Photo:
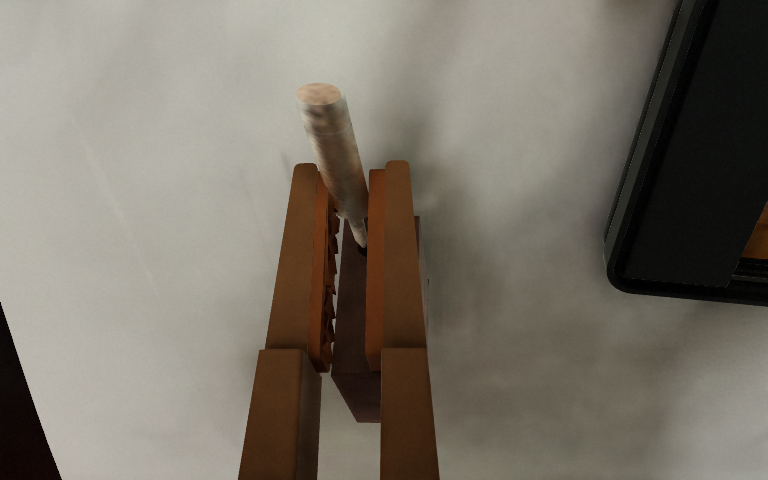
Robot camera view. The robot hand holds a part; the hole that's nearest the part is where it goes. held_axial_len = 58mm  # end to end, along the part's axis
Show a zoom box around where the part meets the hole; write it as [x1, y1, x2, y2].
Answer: [240, 130, 440, 330]
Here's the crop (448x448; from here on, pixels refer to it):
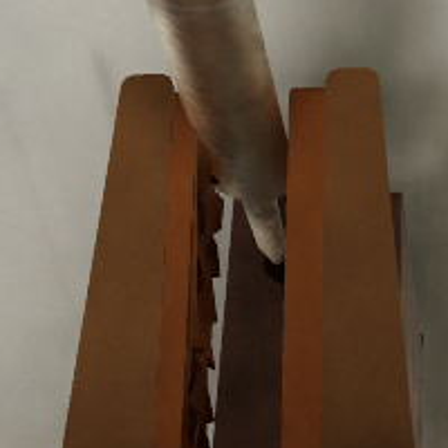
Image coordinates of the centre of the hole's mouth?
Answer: (298, 265)
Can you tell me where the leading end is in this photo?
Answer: (277, 260)
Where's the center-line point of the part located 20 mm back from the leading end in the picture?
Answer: (250, 172)
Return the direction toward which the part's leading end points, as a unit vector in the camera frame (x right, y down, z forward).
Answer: [0.09, 0.39, 0.92]
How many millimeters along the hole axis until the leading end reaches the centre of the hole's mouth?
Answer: 8.4 mm
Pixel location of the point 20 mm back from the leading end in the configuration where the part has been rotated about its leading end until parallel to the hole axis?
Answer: (246, 153)
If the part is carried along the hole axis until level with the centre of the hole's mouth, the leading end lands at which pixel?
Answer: (288, 299)
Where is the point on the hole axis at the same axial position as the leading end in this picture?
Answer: (288, 226)
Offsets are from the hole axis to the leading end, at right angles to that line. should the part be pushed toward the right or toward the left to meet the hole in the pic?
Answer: toward the right
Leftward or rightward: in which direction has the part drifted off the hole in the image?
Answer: Leftward
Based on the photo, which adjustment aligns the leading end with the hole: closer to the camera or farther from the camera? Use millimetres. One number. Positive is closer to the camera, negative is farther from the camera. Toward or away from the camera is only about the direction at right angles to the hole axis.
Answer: -3.4
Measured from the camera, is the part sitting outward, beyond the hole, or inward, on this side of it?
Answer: Inward
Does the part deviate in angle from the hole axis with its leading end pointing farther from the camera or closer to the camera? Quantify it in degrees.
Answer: 6° farther
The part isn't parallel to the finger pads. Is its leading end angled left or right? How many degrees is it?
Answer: 1° right
